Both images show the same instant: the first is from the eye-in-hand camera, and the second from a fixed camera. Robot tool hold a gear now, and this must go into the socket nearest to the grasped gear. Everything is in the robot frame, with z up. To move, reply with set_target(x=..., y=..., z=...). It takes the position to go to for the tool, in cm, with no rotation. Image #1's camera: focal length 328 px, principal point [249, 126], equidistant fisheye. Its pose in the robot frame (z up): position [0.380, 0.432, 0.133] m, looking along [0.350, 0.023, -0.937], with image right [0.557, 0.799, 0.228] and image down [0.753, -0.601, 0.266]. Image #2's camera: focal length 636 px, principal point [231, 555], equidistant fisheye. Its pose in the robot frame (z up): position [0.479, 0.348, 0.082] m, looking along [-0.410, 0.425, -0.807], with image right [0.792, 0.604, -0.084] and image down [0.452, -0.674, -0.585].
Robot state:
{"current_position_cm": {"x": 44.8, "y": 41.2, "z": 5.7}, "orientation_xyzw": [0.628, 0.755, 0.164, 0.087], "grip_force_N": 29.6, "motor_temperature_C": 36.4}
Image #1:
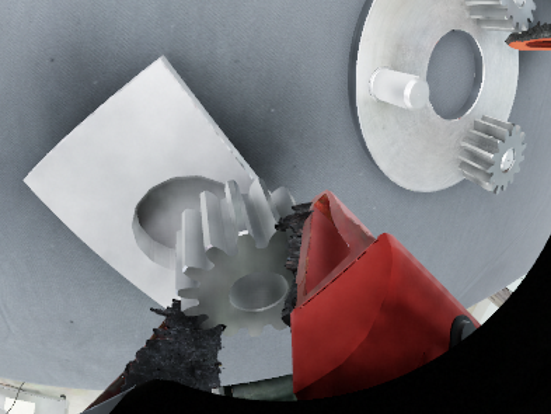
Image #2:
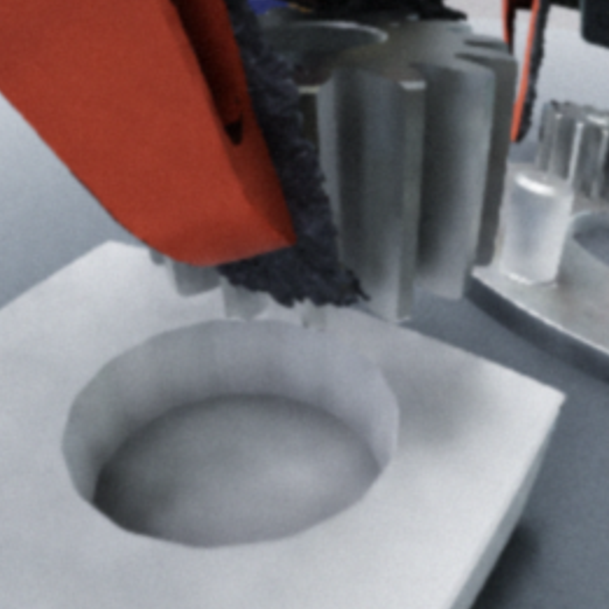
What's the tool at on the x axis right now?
44.8

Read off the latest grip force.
29.6 N
